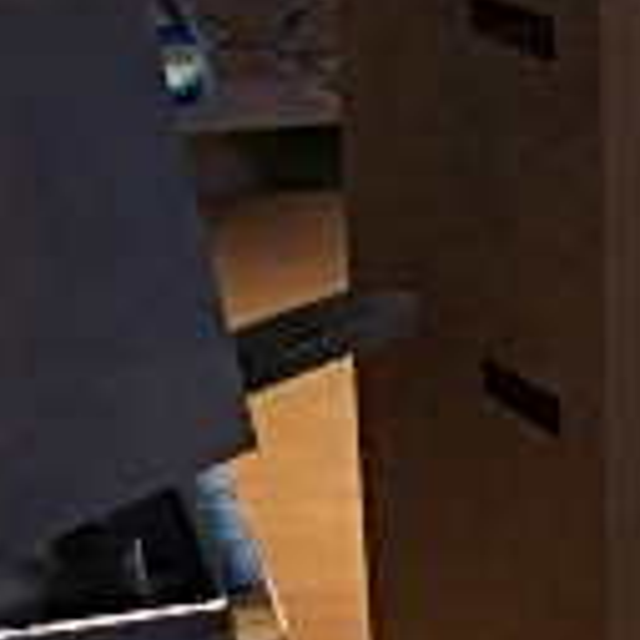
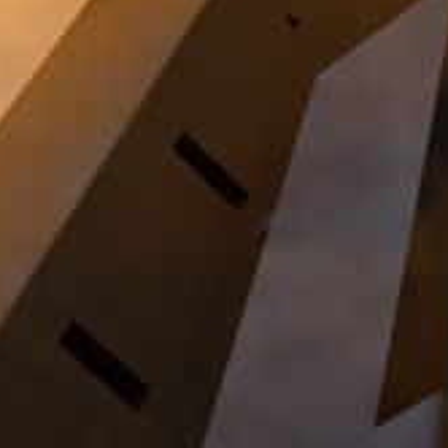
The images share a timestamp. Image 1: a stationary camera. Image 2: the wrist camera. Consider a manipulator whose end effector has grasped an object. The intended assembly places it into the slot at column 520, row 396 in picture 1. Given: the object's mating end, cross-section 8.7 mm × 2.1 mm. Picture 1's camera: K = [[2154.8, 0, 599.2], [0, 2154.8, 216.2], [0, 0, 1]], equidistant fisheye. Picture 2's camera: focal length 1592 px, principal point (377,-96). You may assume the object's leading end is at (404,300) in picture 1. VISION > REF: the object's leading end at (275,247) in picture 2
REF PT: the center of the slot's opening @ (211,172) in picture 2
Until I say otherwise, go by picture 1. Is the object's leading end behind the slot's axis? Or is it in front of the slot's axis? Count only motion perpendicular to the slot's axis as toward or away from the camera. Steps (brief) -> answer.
Picture 1: leading end at (404,300), slot at (520,396)
Picture 2: leading end at (275,247), slot at (211,172)
Let g be the gap along the axis, d the offset away from picture 1's camera, and s the offset downward in picture 1
s ≈ -8.0 mm
In picture 1 it looks 5.6 mm out along the axis: 0.87 g + 0.49 d + 0.02 s = 5.6
In picture 2 it looks 9.1 mm across the axis (down is positive): 0.68 d - 0.73 s = 9.1
Solving: g = 3.9 mm, d = 4.8 mm
Answer: Behind
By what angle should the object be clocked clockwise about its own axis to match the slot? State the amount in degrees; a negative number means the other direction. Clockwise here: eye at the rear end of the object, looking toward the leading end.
5
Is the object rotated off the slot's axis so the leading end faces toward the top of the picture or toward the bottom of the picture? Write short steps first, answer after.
Leading end at (404,300)
10 mm back along its center line: (273,349)
If it were straight, that would be at (270,334)
The difference has a component of 15.1 px toward the bottom of the picture
At about 15.68 px/mm, that's 15.1 / 15.68 = 1.0 mm
Its rear end leans asin(1.0 / 10) = 6° that way, so its leading end points toward the top of the picture
Answer: Up
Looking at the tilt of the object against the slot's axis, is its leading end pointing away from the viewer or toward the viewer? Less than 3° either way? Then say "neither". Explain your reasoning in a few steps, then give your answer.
If it were straight, the object would be seen about 63° from end-on
It's seen about 64° from end-on
Its rear end leans 64 - 63 = 1° away from the viewer, so its leading end points toward the viewer
Answer: neither
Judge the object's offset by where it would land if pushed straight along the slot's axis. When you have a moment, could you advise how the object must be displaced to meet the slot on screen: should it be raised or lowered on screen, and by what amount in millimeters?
Lowered, 8.0 mm
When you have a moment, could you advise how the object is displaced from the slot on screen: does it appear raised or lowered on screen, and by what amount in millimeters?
Raised, 8.0 mm
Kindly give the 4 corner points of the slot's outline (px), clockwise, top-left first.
(481,354), (561,400), (562,440), (482,392)
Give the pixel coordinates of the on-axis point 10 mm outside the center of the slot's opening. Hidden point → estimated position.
(387,434)
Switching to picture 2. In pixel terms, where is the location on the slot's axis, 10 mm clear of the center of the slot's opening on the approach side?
(279,130)
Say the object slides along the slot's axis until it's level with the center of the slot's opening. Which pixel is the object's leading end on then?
(248,262)
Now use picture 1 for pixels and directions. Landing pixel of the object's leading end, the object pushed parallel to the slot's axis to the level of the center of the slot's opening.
(455,287)
